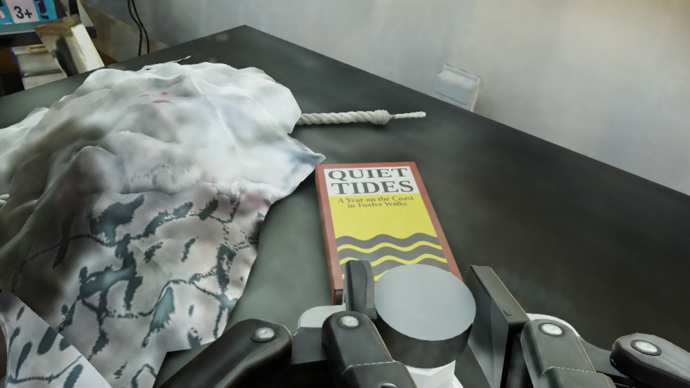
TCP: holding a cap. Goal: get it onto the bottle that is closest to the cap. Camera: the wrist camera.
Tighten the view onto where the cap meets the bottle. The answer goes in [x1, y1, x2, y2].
[340, 238, 490, 388]
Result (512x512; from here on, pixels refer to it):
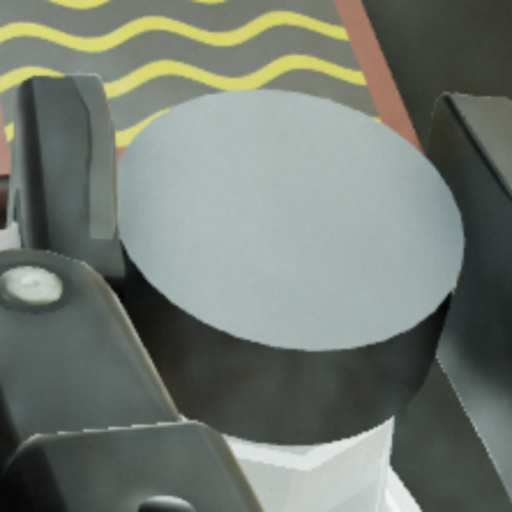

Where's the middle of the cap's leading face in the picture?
[266, 304]

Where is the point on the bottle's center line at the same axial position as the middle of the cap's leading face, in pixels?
[264, 336]

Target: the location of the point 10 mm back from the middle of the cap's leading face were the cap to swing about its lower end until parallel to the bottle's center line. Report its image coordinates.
[284, 226]

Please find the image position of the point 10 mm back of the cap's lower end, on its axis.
[283, 225]

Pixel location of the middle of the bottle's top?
[261, 350]

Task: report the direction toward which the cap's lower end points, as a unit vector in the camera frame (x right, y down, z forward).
[-0.06, 0.81, 0.58]

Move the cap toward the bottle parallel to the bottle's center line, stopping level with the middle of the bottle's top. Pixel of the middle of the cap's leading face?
[263, 318]

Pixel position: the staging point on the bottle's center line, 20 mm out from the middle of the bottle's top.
[298, 190]

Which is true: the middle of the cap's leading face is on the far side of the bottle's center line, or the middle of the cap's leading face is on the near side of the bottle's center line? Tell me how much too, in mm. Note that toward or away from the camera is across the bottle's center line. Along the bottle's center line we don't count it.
far side, 3.5 mm

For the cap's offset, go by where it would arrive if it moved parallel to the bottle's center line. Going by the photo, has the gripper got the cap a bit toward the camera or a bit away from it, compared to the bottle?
A bit away from the camera, 3.5 mm.

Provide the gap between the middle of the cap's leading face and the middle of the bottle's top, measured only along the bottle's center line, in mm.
1.9 mm
